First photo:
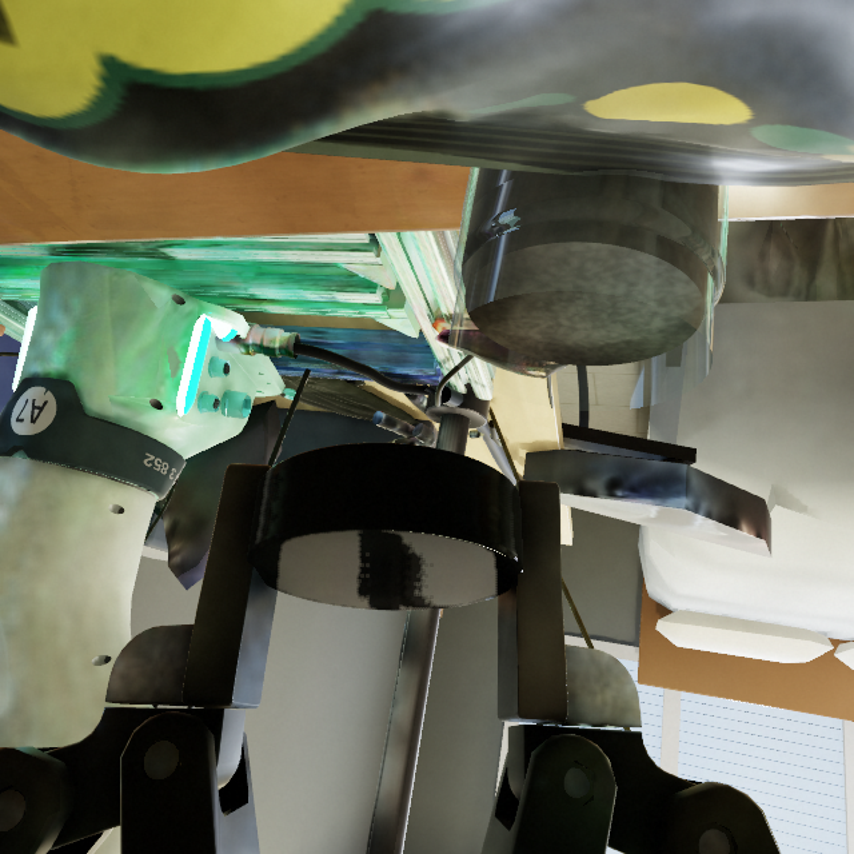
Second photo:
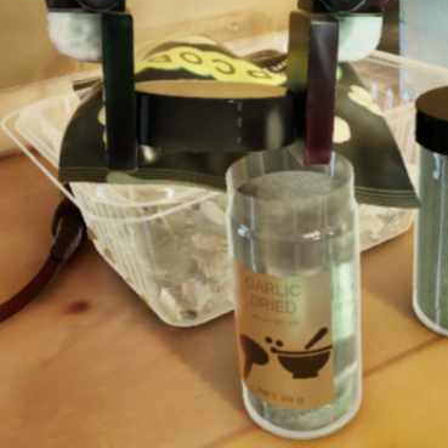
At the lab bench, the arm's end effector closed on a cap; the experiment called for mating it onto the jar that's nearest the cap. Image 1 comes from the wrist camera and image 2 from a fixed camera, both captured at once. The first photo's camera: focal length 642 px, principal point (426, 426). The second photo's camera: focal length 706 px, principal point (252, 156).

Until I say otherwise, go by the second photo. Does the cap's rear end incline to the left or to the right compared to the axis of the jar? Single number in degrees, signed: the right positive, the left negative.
+7
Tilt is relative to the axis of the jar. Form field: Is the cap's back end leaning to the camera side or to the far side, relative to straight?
The back end leans 12° to the far side.
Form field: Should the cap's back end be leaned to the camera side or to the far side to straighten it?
The back end should be leaned 12° to the camera side.
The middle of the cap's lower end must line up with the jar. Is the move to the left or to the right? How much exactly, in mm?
right, 21 mm
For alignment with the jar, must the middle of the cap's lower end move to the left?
no
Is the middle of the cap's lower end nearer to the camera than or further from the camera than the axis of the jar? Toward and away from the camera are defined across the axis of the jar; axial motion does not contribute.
nearer
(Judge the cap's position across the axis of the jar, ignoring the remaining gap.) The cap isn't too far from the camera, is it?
No, it isn't.
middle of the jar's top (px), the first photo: (578, 313)
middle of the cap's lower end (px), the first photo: (389, 503)
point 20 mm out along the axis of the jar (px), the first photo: (565, 431)
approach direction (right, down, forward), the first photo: [0.17, -0.93, 0.33]
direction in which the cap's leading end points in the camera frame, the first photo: [0.02, -0.87, 0.50]
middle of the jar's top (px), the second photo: (290, 195)
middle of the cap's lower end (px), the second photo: (211, 137)
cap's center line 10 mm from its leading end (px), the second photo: (212, 99)
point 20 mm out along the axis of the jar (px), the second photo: (287, 136)
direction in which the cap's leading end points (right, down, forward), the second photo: [-0.04, 0.98, 0.20]
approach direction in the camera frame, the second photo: [0.07, 0.91, 0.40]
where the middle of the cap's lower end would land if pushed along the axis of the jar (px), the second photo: (222, 238)
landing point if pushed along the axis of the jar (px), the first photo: (422, 343)
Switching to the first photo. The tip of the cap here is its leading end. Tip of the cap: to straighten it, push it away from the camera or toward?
Toward
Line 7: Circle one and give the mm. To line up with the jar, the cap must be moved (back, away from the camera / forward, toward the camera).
Forward, toward the camera, 18 mm
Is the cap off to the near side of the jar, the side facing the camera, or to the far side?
far
